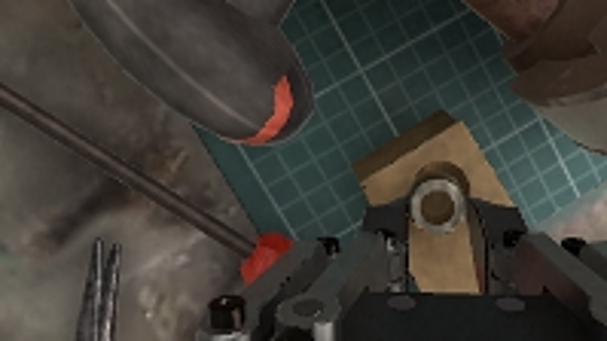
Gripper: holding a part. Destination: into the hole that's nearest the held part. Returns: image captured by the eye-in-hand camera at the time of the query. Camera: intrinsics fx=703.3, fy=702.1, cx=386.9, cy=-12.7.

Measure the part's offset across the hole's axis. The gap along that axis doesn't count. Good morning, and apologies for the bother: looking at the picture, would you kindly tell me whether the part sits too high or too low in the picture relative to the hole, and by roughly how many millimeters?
Too low, by 2.4 mm
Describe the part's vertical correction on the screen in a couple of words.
Move it up
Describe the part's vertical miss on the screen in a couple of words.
Too far down
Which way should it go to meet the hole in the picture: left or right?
Right
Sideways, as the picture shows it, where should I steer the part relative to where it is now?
Further right
